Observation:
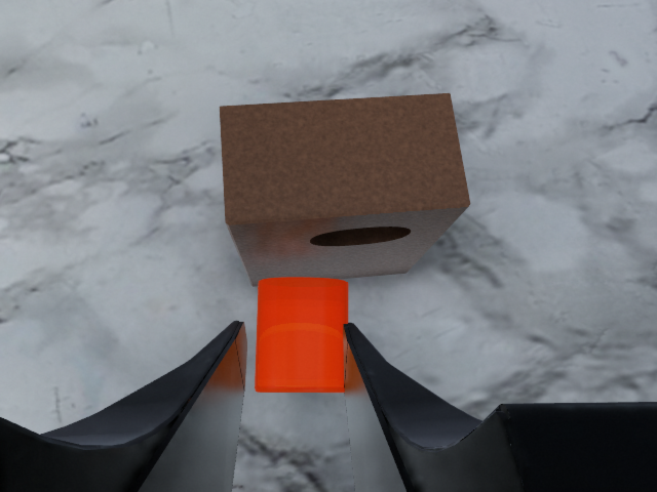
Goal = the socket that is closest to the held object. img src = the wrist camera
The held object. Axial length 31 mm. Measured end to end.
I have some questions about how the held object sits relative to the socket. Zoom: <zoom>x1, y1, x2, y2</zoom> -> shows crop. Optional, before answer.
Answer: <zoom>140, 170, 440, 470</zoom>
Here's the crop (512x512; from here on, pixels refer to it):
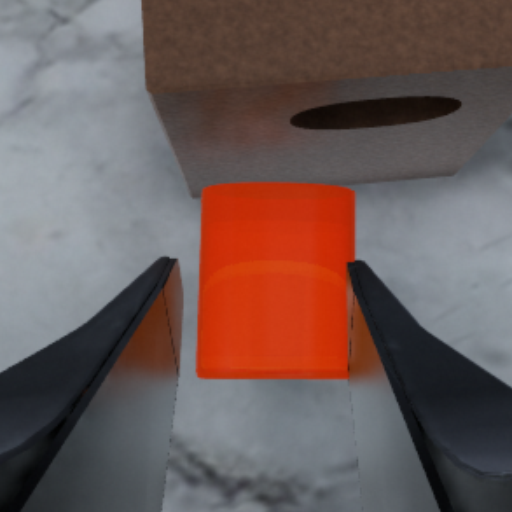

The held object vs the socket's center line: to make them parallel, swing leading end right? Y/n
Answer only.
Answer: No

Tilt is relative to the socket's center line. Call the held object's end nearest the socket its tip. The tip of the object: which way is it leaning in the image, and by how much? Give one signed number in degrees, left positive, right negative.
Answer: -6.1°

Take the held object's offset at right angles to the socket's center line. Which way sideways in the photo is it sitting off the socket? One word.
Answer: left

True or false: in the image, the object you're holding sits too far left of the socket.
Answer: True

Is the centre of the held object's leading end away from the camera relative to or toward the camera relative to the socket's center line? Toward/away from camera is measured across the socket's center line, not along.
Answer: Away

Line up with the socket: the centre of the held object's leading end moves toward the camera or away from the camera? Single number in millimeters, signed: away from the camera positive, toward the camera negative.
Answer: -11.7
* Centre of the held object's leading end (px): (279, 191)
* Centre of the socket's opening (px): (375, 113)
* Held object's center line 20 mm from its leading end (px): (276, 310)
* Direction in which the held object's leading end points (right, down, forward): [0.01, -0.96, 0.27]
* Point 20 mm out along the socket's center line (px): (391, 237)
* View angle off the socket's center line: 74.2°

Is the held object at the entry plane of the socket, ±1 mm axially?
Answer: No
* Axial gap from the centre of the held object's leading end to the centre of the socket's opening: 8.5 mm
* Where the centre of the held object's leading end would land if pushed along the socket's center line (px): (274, 143)
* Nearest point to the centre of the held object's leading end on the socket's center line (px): (382, 165)
